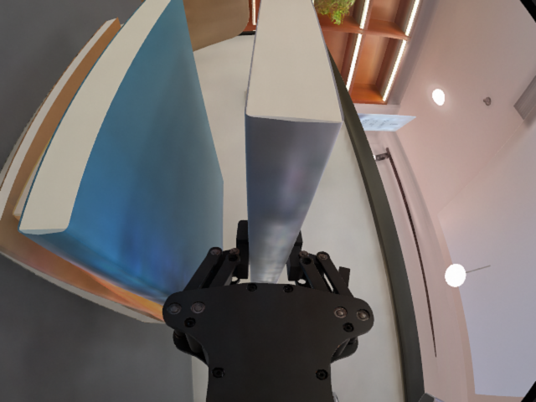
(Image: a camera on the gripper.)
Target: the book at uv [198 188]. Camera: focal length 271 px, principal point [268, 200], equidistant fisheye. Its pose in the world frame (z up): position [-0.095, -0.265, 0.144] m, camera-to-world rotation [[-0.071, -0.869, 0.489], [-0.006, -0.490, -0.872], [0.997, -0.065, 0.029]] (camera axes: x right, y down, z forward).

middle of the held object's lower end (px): [256, 147]
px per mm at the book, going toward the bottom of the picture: 1.4
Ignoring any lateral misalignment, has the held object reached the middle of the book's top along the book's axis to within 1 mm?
no
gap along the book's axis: 43.2 mm
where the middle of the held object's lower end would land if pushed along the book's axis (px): [197, 152]
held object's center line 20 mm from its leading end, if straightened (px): [283, 145]
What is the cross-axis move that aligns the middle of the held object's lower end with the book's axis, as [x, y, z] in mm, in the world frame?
[-24.9, -11.0, 0.0]
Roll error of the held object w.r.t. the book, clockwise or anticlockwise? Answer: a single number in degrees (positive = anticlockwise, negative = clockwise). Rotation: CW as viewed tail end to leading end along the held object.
1
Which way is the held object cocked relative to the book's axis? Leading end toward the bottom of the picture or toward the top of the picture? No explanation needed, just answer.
up
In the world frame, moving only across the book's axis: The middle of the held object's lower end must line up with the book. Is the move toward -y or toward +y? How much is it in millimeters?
-y, 11.0 mm
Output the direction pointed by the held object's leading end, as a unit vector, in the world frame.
[0.10, 0.06, -0.99]
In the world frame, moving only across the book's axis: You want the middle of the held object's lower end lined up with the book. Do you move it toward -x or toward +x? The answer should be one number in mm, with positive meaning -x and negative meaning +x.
24.9
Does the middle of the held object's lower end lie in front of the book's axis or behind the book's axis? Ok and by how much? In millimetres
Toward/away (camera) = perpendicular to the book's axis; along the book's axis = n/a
Hard to tell from this view: somewhere between 3.0 mm behind and 16.0 mm behind. A closer look or another angle would help.
